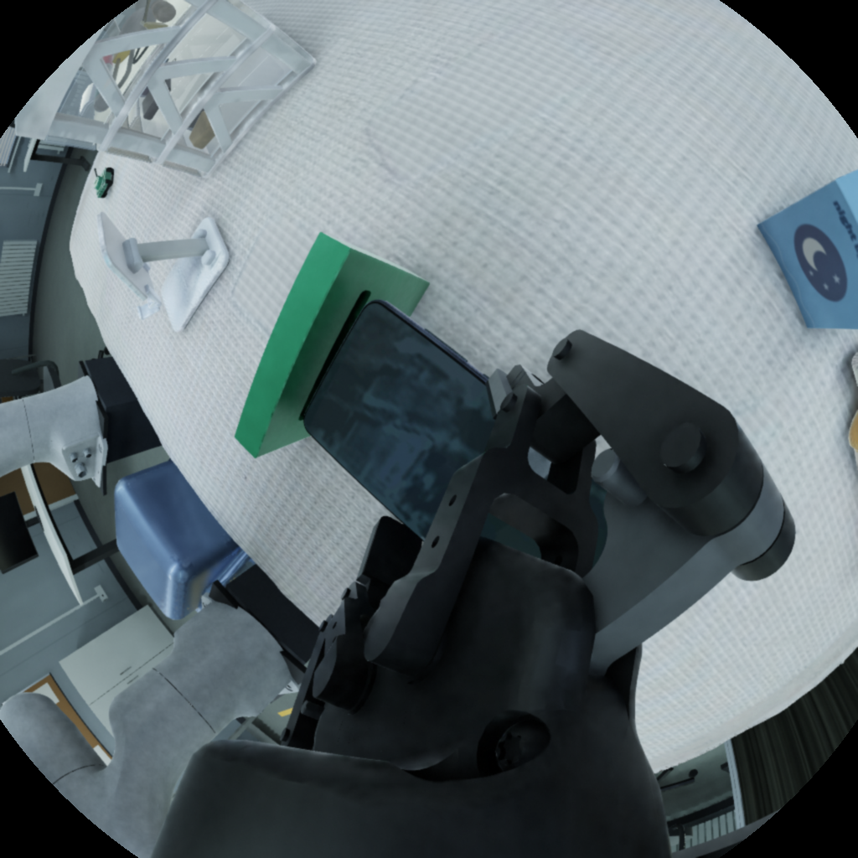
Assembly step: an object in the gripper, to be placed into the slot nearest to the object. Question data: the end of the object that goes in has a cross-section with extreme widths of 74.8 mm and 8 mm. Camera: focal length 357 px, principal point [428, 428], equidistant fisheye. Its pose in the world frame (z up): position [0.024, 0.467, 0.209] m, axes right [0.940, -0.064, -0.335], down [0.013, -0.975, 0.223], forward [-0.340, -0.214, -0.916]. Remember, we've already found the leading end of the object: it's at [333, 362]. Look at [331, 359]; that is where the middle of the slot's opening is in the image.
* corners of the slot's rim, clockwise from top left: [362, 289], [372, 291], [307, 418], [297, 421]
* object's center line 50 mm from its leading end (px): [413, 431]
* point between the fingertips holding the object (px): [450, 465]
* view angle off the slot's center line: 62.6 deg
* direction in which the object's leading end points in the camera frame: [-0.75, -0.64, 0.18]
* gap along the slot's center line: 5.6 mm
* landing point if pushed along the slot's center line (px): [325, 355]
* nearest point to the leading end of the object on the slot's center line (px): [339, 365]
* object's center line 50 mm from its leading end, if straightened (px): [418, 426]
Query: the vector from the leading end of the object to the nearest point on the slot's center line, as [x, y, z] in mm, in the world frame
[-1.5, -2.0, -6.5]
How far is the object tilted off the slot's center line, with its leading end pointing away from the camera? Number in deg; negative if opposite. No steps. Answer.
1.9
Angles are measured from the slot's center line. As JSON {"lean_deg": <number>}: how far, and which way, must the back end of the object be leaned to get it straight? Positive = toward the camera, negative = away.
{"lean_deg": -1.9}
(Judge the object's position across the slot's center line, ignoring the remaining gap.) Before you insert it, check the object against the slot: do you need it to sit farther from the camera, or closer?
Farther
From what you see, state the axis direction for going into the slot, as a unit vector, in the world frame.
[-0.80, 0.60, 0.00]
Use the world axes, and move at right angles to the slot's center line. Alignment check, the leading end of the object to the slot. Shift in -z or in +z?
-z
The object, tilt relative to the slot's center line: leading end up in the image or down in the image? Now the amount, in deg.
up, 3.4 deg
